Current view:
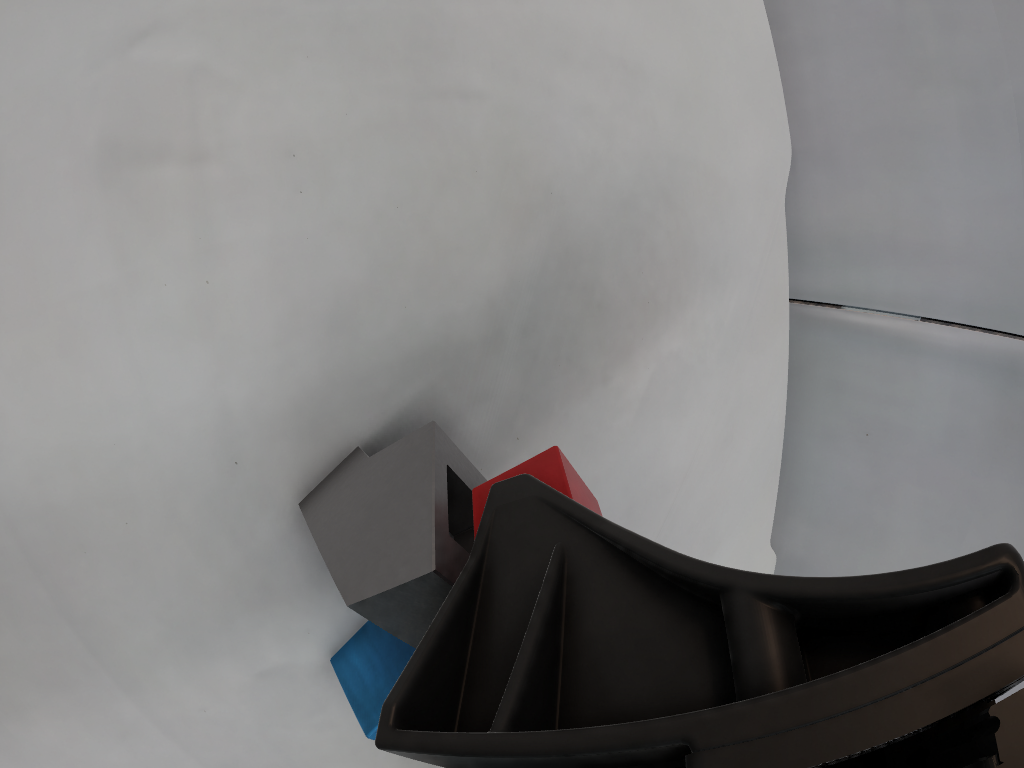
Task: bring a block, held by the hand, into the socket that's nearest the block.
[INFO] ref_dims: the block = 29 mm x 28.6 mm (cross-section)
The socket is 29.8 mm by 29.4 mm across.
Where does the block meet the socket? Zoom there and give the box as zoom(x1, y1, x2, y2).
zoom(350, 320, 690, 660)
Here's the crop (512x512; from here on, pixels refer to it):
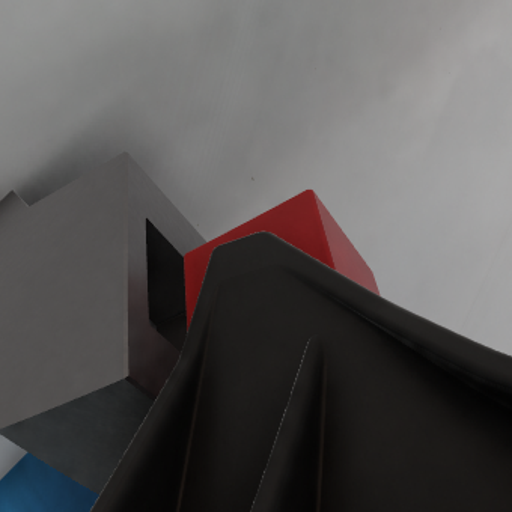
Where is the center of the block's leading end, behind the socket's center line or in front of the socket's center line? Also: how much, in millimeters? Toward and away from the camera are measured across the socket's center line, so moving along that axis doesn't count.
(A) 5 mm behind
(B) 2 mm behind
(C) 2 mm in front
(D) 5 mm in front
C
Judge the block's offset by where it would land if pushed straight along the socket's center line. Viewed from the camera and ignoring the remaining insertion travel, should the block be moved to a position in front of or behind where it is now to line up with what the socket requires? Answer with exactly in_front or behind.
behind
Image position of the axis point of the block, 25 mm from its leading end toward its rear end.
(337,290)
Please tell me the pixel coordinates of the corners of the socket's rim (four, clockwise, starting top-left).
(145,216), (219,294), (234,398), (148,324)
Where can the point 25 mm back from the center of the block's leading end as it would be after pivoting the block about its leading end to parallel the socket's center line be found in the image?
(337,290)
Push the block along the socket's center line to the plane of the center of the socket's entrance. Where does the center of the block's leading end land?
(206,353)
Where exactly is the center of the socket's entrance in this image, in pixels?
(188,307)
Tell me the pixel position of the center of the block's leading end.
(225,344)
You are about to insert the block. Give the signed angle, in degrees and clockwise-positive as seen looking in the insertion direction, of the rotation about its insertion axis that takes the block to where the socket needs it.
-2°
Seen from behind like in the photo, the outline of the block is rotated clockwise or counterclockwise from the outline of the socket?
clockwise
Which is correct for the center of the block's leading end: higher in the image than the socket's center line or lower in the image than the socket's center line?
lower
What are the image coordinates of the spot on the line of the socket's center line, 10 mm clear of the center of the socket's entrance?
(230,287)
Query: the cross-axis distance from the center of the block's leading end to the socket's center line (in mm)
10 mm
